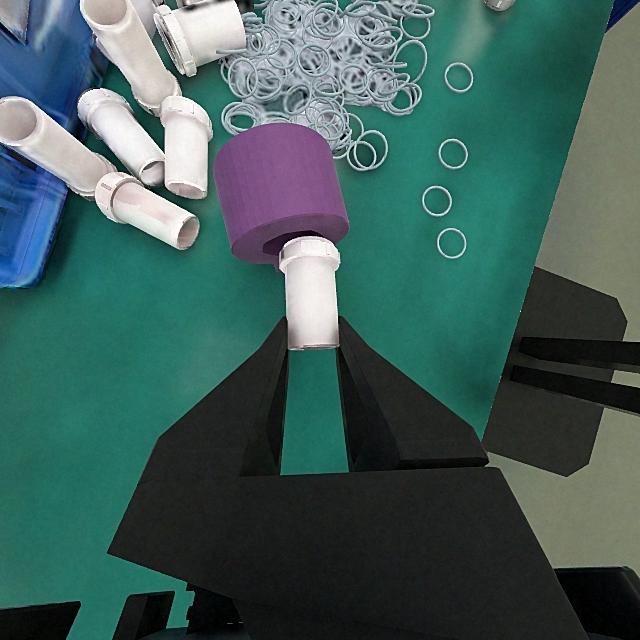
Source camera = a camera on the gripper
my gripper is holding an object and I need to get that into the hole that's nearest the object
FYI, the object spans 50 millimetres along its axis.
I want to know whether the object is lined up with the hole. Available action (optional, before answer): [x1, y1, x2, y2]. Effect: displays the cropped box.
[180, 170, 410, 400]
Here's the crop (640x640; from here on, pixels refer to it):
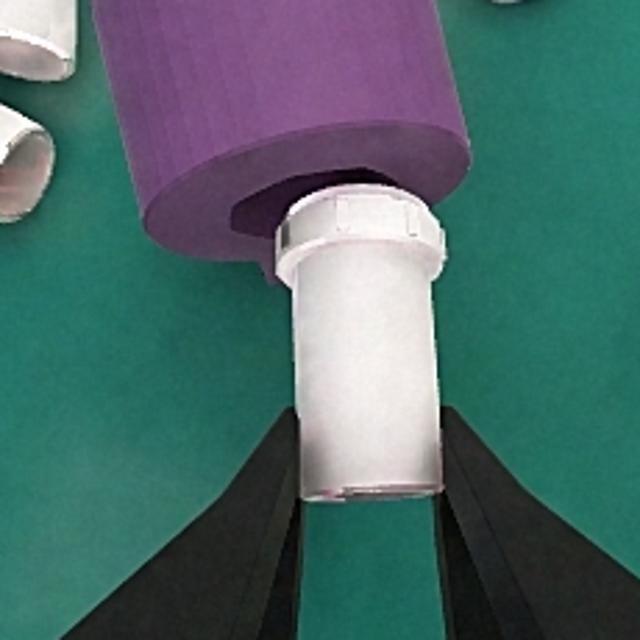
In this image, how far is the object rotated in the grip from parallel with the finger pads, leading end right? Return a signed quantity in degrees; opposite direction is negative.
-2
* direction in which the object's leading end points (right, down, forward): [-0.06, -0.98, 0.18]
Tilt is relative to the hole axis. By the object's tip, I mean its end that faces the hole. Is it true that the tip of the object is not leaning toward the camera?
Yes
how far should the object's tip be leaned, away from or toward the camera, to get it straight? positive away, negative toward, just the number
-10°
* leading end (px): [358, 220]
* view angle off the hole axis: 71 deg
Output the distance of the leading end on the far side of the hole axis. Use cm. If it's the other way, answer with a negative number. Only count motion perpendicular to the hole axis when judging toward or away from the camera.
0.06
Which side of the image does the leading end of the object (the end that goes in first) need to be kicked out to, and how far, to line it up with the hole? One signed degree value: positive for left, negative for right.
10°
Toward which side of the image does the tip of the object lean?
Right
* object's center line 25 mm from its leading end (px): [365, 351]
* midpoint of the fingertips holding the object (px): [369, 431]
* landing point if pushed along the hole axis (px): [352, 198]
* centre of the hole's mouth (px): [313, 206]
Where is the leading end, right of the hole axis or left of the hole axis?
right
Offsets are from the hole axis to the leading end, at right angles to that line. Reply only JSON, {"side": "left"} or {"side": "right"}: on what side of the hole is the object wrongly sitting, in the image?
{"side": "right"}
